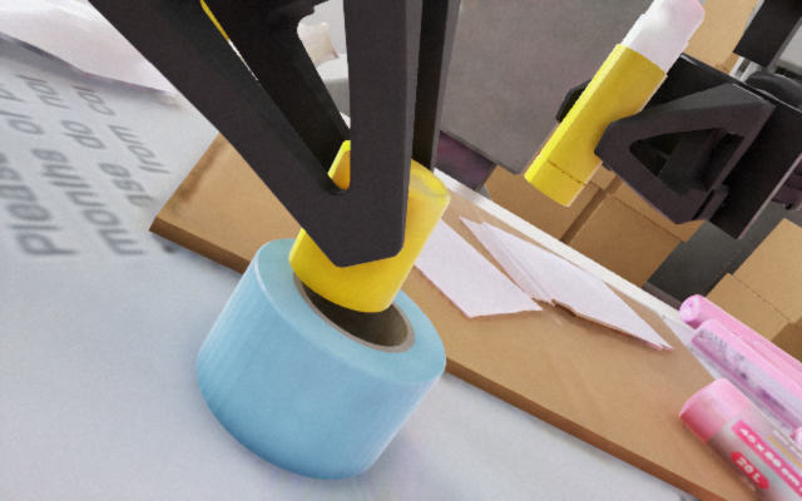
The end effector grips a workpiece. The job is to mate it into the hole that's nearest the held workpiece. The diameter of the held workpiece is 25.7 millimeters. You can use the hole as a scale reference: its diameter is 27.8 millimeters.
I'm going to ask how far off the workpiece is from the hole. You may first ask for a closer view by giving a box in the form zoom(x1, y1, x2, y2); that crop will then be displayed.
zoom(230, 160, 490, 420)
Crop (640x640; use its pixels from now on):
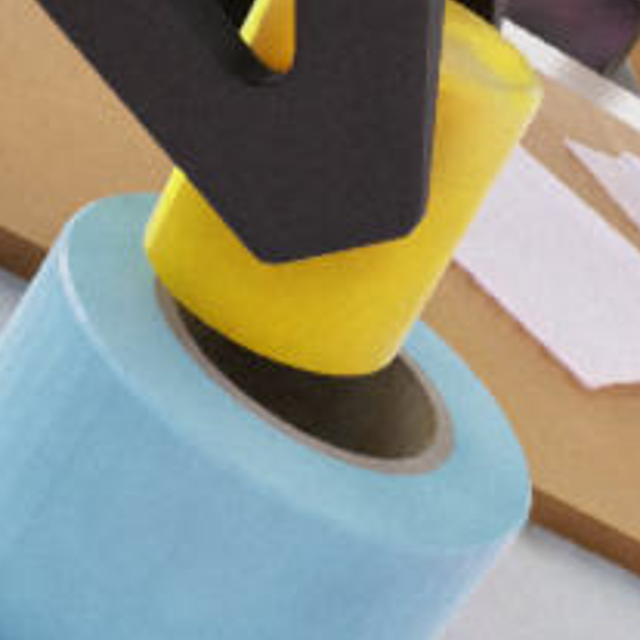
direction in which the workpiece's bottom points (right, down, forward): [-0.46, 0.81, 0.36]

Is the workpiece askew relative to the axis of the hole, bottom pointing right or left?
right

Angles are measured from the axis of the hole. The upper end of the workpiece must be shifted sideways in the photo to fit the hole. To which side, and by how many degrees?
Right, 5°

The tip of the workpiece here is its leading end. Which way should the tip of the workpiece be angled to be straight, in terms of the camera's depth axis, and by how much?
Toward the camera, 3°

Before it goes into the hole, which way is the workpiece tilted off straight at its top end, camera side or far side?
Camera side
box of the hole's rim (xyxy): [174, 259, 436, 459]
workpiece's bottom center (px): (274, 286)
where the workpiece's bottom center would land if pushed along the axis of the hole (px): (260, 307)

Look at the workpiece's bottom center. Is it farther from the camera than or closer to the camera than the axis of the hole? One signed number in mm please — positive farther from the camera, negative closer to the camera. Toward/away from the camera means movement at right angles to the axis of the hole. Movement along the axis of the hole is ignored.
2.6

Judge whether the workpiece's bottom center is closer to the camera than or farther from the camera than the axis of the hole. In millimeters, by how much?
farther, 2.6 mm
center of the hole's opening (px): (309, 354)
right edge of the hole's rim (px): (436, 438)
